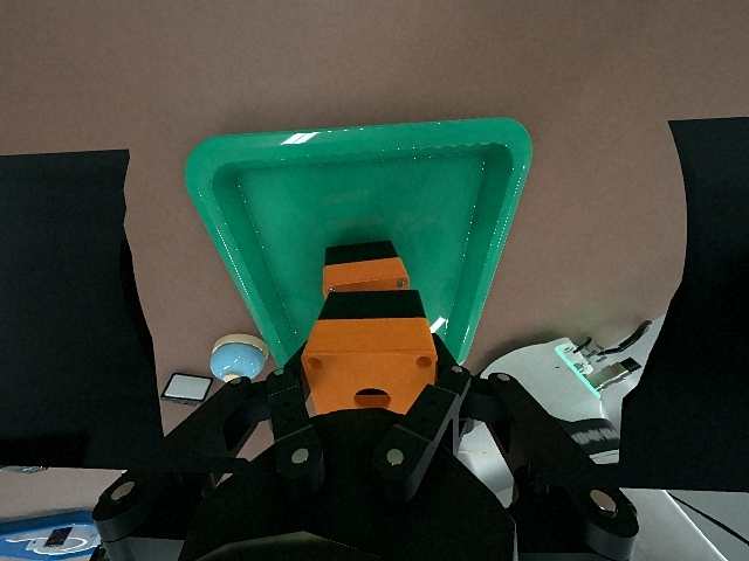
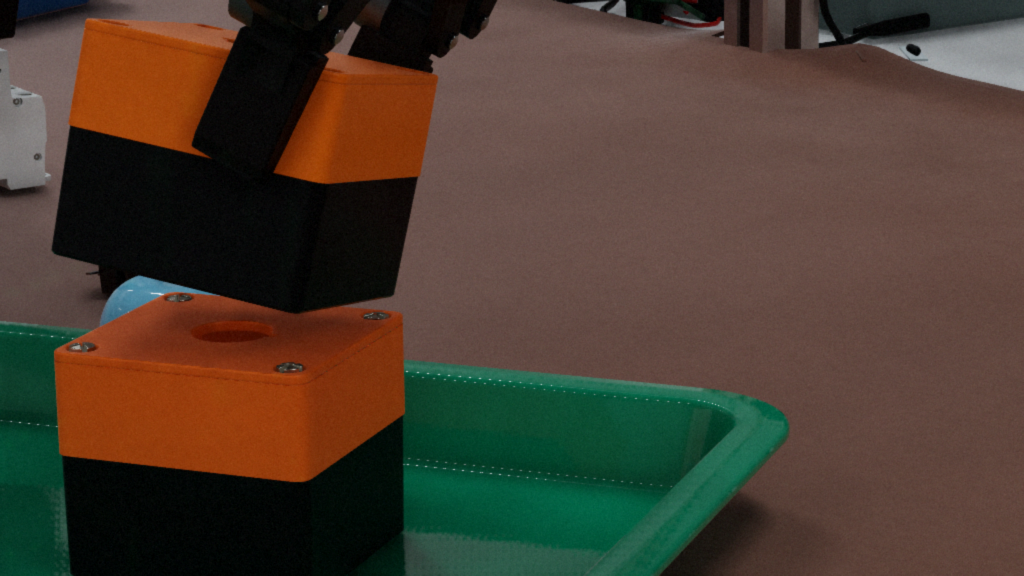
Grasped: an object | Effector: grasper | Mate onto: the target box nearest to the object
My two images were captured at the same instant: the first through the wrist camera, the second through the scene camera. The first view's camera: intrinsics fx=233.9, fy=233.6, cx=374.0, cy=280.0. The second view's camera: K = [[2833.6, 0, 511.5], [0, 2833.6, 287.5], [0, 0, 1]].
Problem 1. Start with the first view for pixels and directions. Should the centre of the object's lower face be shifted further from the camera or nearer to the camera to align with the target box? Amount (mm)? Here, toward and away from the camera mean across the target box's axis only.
0 mm
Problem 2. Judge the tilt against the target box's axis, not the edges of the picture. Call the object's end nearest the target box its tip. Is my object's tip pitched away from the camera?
Yes.
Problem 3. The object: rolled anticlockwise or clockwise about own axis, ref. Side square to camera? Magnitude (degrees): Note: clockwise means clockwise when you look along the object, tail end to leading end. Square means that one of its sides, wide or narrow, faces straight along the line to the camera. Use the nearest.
5° anticlockwise
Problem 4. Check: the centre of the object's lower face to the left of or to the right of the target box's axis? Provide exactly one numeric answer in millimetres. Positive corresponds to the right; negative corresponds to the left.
+3
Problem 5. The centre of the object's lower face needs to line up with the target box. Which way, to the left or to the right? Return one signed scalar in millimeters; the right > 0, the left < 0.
-3
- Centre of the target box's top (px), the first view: (369, 315)
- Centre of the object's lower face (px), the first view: (375, 328)
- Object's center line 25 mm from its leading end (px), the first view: (374, 351)
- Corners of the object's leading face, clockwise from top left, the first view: (327, 291), (419, 288), (416, 360), (340, 361)
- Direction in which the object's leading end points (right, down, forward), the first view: [0.04, -0.49, 0.87]
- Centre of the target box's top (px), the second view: (231, 331)
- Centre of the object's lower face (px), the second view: (226, 275)
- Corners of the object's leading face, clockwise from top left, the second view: (46, 252), (163, 239), (397, 296), (297, 315)
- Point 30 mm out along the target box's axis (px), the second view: (227, 227)
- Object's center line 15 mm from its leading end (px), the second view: (235, 223)
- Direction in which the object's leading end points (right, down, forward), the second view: [-0.19, 0.97, 0.14]
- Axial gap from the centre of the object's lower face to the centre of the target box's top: 17 mm
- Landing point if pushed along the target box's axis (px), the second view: (228, 333)
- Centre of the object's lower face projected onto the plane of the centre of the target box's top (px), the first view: (372, 314)
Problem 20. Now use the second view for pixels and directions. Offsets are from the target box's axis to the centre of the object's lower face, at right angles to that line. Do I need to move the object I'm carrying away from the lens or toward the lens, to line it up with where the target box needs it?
I need to move it away from the lens.
